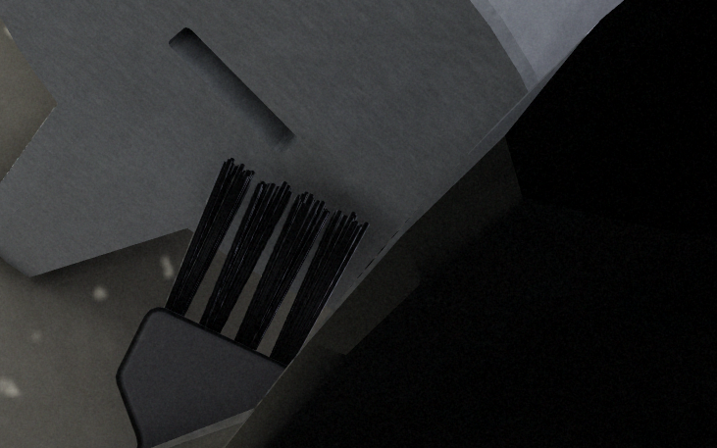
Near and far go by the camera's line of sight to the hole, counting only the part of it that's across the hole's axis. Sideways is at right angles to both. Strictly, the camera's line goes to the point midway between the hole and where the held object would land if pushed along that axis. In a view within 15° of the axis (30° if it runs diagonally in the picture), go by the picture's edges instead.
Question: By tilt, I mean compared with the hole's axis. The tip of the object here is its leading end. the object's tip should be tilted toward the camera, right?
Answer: no
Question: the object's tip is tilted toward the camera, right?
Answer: yes
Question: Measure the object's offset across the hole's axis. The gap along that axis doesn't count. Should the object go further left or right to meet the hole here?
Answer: left
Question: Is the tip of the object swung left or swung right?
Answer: It's swung left.
